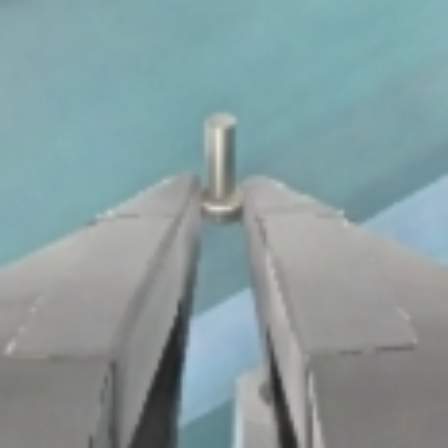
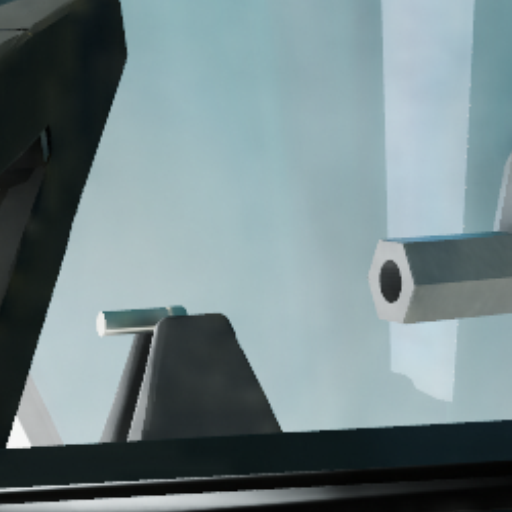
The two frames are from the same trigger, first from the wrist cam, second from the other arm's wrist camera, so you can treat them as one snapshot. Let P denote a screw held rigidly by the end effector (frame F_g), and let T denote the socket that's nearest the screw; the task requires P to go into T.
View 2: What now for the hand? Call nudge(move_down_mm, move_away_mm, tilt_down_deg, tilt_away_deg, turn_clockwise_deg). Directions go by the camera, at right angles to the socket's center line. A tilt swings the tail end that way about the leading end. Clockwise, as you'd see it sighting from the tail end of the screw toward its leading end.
nudge(-4.3, -8.9, 1, -2, 0)
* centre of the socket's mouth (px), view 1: (283, 392)
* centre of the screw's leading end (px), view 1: (222, 212)
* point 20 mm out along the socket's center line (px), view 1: (287, 293)
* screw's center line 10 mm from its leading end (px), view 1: (221, 152)
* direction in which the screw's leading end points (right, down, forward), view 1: [0.01, 0.88, 0.48]
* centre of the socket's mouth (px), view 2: (390, 281)
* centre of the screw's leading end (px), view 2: (183, 325)
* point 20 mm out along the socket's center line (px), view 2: (290, 290)
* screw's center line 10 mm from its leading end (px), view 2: (126, 330)
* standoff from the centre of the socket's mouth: 36.0 mm
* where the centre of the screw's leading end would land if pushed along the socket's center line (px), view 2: (366, 308)
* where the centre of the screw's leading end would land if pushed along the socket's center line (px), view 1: (221, 401)

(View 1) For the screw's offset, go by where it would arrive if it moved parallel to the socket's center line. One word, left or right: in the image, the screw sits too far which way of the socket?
left

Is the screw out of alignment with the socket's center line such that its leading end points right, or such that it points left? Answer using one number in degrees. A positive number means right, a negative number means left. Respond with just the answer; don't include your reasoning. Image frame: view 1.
1.3
